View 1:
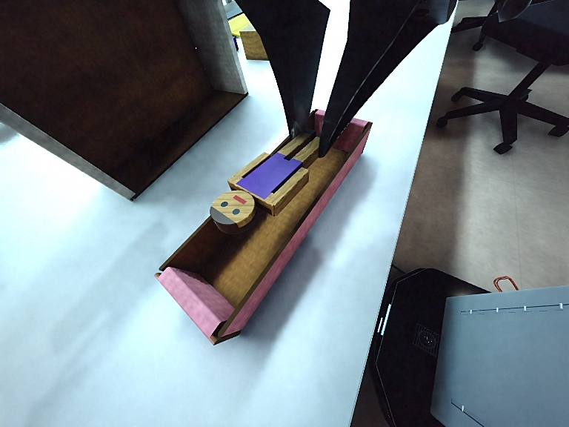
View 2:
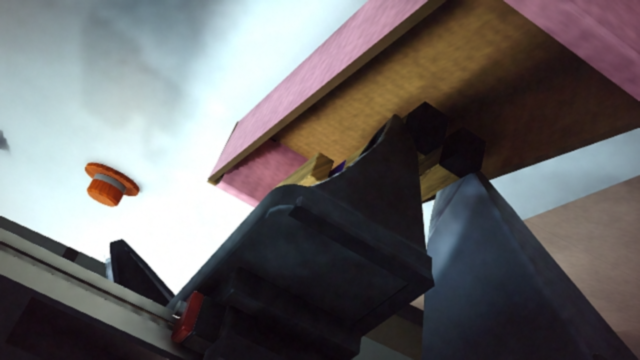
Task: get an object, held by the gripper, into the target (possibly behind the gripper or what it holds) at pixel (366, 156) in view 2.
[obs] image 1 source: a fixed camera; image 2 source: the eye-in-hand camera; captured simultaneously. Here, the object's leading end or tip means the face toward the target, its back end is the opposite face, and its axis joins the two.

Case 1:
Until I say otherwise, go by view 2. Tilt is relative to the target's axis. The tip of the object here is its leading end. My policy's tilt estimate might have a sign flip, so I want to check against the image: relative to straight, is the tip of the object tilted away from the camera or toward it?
The tip is tilted away from the camera.
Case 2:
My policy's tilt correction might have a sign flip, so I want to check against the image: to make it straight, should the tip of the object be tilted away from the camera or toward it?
The tip should be tilted toward the camera.
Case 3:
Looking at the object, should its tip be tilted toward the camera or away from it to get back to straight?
toward
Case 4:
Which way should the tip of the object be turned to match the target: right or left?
Right
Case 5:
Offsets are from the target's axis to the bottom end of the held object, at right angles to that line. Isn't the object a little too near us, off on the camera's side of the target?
No
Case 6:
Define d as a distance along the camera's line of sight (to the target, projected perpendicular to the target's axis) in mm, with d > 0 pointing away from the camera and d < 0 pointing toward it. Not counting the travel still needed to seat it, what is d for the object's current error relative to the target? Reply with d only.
2.4
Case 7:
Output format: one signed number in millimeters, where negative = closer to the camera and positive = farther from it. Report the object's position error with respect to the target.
2.4
